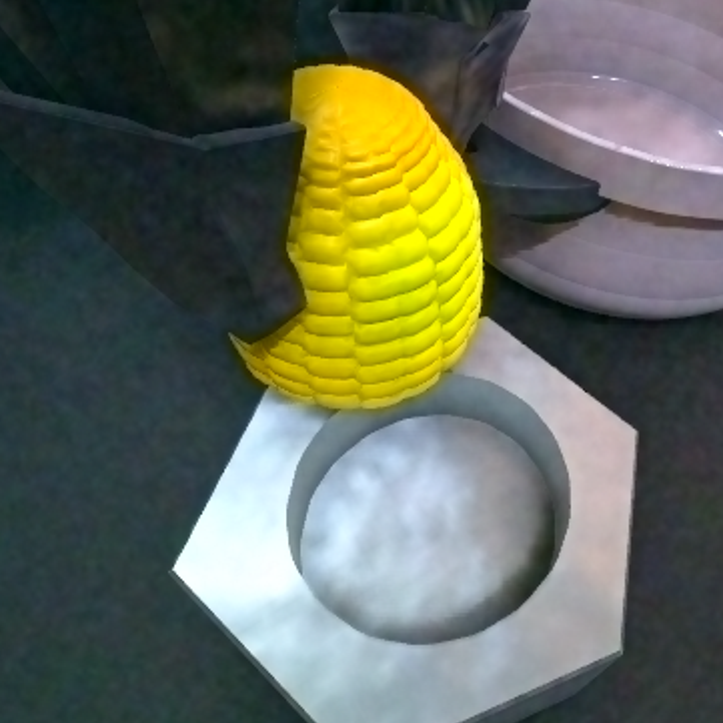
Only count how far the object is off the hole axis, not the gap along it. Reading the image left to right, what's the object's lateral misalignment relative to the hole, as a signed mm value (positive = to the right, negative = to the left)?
-10 mm

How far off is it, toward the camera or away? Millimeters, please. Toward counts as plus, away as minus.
-29 mm
